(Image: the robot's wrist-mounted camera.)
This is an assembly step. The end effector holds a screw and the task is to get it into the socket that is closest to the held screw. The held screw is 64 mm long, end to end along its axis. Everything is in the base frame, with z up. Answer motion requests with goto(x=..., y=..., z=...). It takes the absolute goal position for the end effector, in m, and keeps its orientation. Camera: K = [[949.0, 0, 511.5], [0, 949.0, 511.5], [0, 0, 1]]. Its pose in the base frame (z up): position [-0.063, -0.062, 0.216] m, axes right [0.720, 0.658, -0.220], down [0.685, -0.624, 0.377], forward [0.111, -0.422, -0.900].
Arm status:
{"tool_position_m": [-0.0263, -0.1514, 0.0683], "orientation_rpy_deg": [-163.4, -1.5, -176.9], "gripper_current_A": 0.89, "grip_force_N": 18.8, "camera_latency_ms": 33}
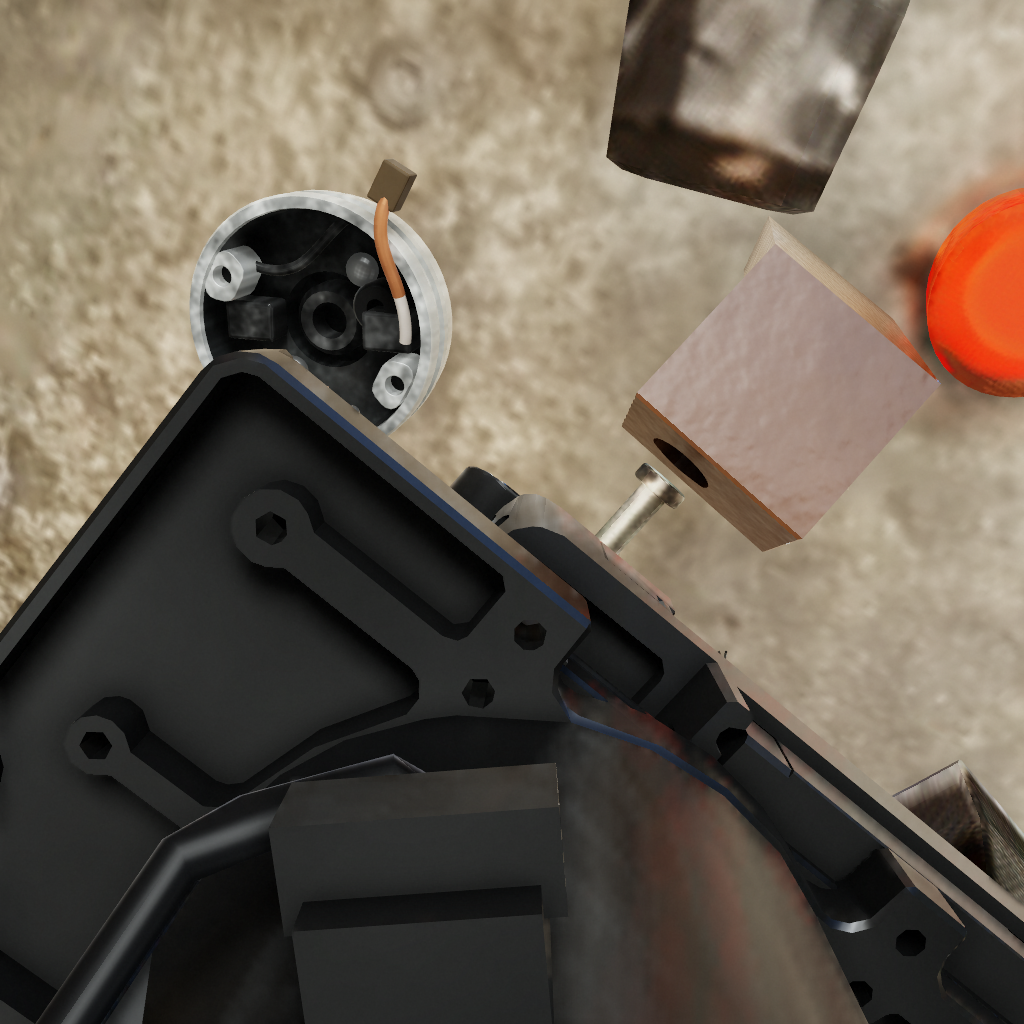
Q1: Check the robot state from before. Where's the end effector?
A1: [-0.0263, -0.1514, 0.0683]

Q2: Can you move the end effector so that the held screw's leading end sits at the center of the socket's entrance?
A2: goto(x=-0.0263, y=-0.1479, z=0.0662)

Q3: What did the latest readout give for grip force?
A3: 18.8 N
